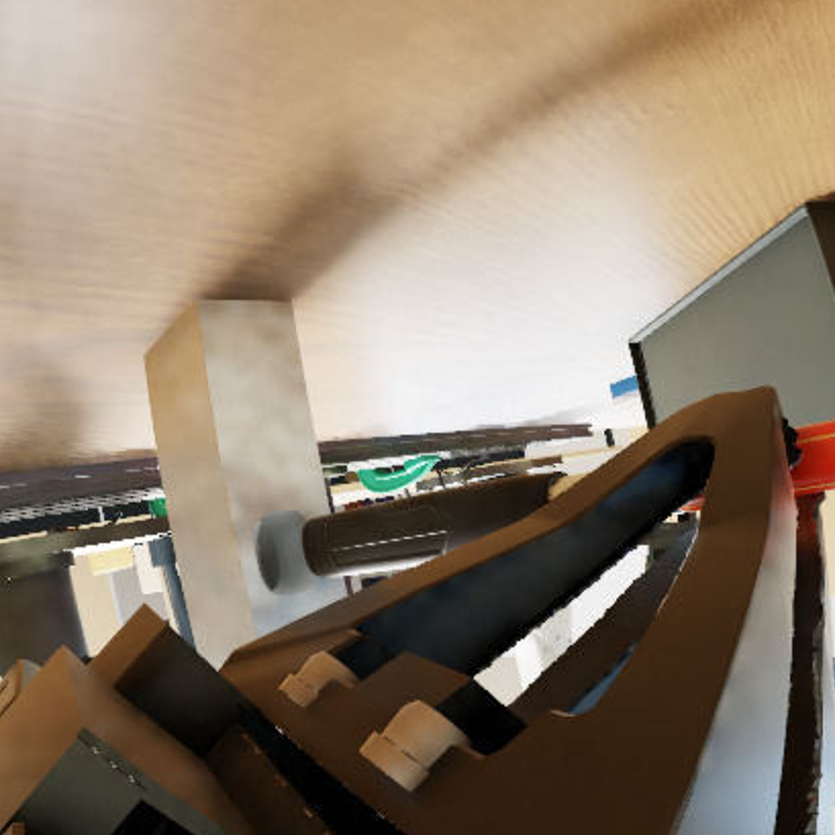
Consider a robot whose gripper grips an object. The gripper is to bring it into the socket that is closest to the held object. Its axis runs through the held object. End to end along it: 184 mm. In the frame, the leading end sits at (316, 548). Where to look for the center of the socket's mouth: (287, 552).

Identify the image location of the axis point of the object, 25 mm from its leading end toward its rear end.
(372, 538)
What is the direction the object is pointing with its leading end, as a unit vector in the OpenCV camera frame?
[-0.69, 0.14, 0.71]
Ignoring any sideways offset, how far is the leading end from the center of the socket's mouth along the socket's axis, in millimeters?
0.1 mm
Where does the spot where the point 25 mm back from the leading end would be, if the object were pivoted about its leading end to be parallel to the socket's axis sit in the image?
(370, 538)
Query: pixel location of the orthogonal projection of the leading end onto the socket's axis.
(287, 552)
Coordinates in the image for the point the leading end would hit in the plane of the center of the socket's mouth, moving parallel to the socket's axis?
(316, 548)
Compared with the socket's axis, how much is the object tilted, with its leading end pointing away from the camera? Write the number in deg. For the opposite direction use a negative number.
-1
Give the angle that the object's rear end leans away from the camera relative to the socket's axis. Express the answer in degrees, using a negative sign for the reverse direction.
1
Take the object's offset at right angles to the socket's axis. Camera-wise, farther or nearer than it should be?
Farther
